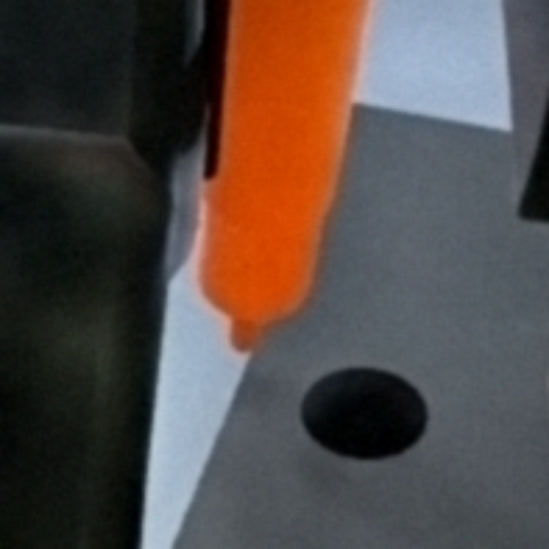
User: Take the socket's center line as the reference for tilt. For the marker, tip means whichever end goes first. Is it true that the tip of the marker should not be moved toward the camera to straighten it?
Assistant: No
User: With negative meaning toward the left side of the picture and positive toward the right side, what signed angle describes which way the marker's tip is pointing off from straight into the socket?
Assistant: -5°
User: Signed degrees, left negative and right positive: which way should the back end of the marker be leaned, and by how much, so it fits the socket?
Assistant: -5°
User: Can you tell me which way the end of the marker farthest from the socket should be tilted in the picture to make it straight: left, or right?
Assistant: Left
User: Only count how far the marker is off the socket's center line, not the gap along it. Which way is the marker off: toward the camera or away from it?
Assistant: Away from the camera, 4.1 mm.
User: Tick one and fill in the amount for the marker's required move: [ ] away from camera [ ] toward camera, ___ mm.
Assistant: Toward camera, 4.1 mm
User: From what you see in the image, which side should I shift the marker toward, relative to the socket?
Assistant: The right
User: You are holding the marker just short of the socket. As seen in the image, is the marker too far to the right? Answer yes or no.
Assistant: No
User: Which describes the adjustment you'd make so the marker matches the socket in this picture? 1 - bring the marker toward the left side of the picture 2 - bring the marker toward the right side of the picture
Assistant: 2
